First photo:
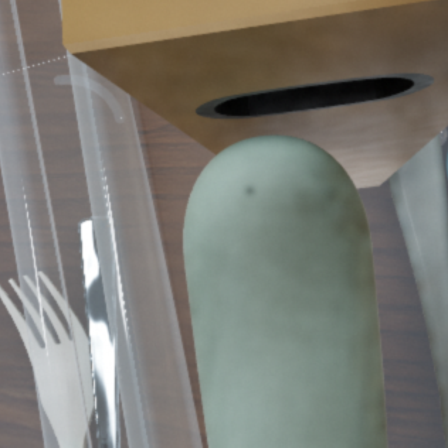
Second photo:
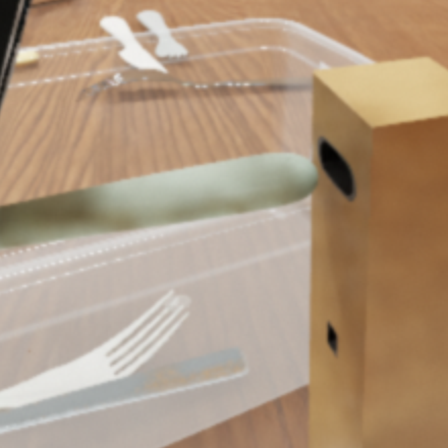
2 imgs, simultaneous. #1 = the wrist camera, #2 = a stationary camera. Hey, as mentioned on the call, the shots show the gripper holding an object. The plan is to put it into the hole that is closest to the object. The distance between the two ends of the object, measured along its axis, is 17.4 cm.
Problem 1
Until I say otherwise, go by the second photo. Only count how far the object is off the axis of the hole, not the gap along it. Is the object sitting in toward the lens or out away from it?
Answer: out
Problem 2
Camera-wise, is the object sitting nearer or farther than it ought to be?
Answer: farther
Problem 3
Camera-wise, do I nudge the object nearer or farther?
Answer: nearer
